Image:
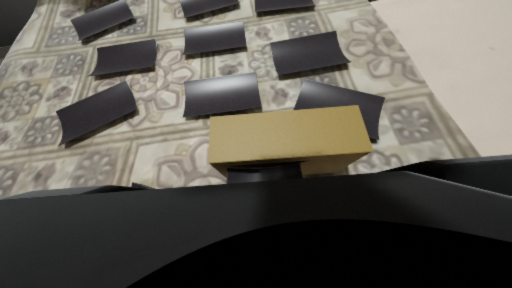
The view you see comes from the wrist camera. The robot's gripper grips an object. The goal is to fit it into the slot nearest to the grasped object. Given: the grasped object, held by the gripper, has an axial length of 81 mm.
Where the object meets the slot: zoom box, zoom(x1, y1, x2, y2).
zoom(210, 90, 360, 240)
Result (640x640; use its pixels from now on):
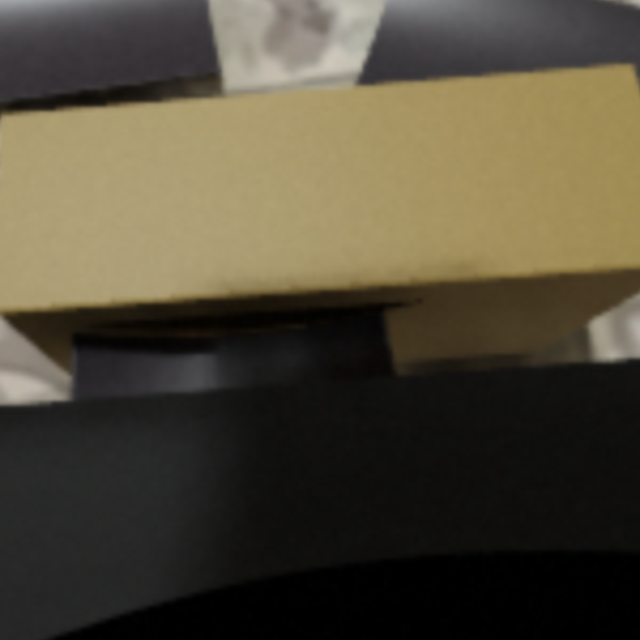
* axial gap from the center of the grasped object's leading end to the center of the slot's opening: 1.0 mm
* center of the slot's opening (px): x=250, y=321
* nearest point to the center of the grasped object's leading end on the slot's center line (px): x=251, y=327
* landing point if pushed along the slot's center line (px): x=227, y=322
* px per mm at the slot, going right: 6.3
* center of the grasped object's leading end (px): x=227, y=328

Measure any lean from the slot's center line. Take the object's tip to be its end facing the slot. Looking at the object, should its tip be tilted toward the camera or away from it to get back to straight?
toward

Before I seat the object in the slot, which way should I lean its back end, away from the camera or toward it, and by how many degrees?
Away from the camera, by 8.2 degrees.
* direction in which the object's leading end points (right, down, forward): [-0.05, -0.86, 0.50]
